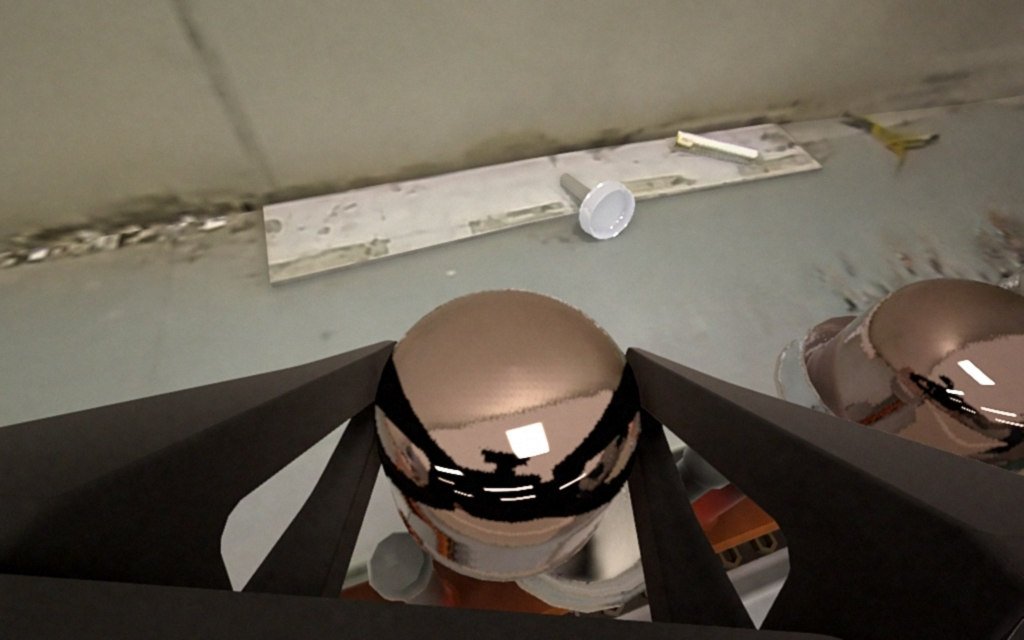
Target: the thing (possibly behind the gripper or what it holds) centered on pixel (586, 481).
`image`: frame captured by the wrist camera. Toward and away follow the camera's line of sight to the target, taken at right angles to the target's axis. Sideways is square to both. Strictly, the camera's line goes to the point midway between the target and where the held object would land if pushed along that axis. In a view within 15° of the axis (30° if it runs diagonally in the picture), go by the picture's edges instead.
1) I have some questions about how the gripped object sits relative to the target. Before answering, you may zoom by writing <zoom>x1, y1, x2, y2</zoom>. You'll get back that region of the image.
<zoom>290, 100, 830, 640</zoom>
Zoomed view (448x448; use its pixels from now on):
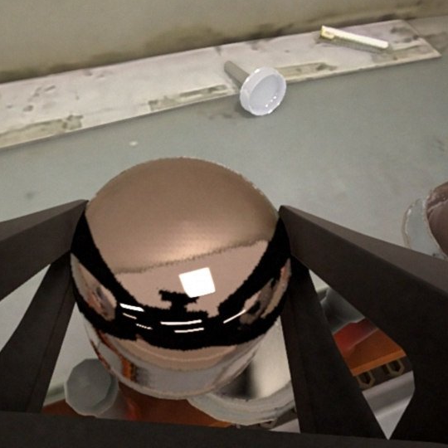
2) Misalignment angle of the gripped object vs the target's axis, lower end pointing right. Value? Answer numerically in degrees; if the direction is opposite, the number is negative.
-0.3
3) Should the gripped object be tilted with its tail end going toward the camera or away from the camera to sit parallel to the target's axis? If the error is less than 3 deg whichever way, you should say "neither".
neither
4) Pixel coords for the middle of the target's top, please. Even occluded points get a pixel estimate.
[245, 316]
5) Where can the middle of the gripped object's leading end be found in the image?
[176, 295]
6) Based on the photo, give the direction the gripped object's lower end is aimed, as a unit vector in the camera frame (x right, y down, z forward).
[-0.06, 0.61, 0.79]
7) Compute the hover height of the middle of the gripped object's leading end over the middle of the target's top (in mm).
4.4 mm
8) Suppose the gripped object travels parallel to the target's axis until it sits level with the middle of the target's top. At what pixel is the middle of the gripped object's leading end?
[176, 300]
